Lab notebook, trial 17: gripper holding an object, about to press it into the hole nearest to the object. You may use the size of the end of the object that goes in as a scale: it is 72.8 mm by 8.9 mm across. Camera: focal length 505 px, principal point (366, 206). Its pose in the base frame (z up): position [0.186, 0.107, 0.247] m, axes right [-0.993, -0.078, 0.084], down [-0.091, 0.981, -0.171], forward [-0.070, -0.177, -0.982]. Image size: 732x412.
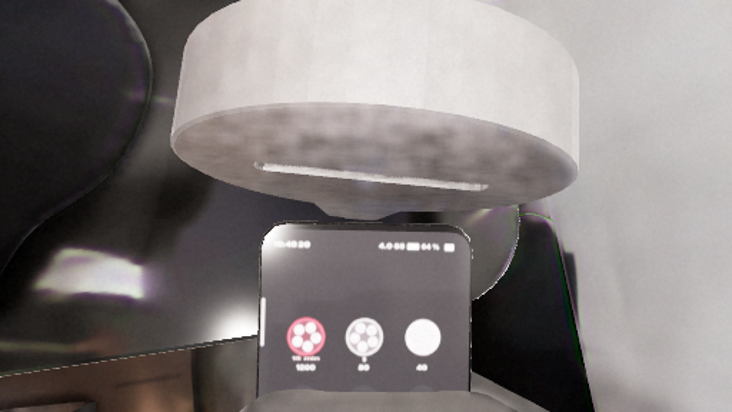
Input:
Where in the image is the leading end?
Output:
(368, 222)
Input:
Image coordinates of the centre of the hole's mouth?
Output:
(372, 177)
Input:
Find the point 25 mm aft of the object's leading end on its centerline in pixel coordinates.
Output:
(366, 294)
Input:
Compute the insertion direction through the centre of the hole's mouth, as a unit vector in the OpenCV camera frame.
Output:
[0.08, -0.98, 0.18]
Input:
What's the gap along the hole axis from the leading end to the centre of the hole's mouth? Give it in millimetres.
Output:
11.8 mm
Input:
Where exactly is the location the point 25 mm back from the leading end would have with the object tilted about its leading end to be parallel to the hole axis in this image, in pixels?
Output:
(362, 295)
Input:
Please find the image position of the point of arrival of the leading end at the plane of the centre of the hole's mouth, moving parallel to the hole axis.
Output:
(370, 188)
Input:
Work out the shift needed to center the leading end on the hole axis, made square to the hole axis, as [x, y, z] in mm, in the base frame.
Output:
[1.2, 0.0, 16.9]
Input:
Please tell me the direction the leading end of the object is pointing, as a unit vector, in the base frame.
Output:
[0.07, -0.99, 0.14]
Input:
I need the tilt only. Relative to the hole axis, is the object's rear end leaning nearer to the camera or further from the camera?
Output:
further
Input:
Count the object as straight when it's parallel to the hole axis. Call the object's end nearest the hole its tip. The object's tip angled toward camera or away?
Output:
toward
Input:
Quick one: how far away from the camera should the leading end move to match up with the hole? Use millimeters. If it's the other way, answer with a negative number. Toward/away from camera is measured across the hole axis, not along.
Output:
-16.9
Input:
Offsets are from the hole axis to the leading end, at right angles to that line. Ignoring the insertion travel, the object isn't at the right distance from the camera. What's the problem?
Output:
It's too far from the camera.
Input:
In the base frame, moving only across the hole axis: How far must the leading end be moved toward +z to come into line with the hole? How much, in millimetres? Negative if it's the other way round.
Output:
16.9
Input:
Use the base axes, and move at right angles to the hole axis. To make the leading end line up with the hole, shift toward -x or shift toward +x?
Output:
+x
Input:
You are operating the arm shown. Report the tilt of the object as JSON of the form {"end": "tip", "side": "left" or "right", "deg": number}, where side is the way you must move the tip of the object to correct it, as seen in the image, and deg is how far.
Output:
{"end": "tip", "side": "right", "deg": 3}
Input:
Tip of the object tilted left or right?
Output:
Left
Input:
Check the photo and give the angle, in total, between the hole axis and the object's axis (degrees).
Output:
9°
